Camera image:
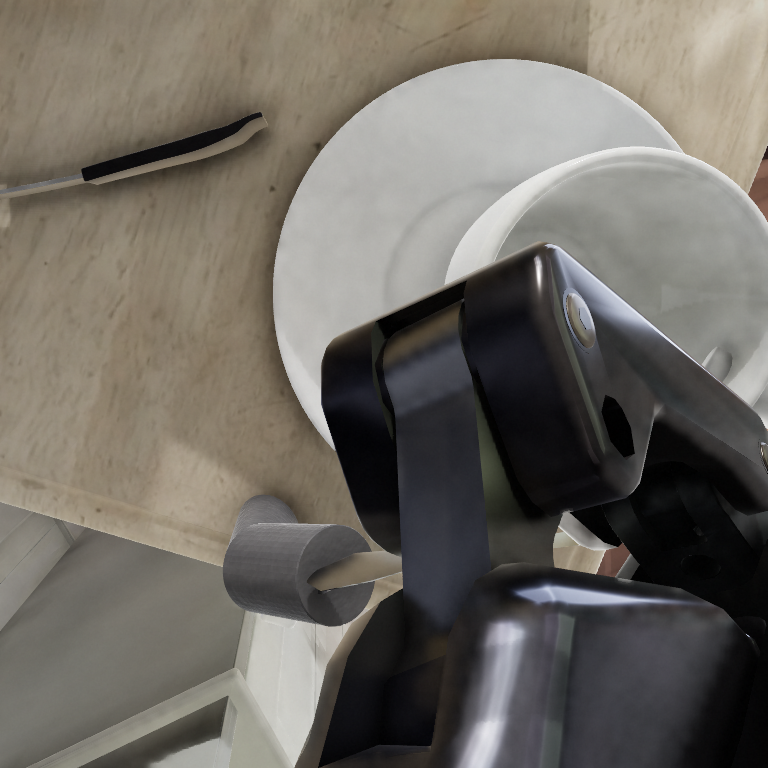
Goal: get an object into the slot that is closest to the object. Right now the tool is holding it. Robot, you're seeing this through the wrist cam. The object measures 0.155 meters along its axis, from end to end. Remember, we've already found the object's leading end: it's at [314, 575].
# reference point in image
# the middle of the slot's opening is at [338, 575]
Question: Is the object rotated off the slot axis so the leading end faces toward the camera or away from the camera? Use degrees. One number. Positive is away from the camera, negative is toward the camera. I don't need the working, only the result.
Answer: +4

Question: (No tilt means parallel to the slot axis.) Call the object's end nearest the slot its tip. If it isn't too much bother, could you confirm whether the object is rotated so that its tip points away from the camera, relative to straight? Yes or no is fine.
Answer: Yes

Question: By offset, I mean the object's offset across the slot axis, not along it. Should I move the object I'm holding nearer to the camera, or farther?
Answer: I should move it farther.

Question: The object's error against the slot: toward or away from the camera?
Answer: Toward
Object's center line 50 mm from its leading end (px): [409, 561]
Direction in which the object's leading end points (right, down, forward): [-0.60, 0.26, 0.76]
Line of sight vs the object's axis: 32 deg
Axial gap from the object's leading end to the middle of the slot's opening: 3 mm
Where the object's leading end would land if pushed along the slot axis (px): [308, 574]
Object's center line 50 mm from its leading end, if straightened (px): [418, 586]
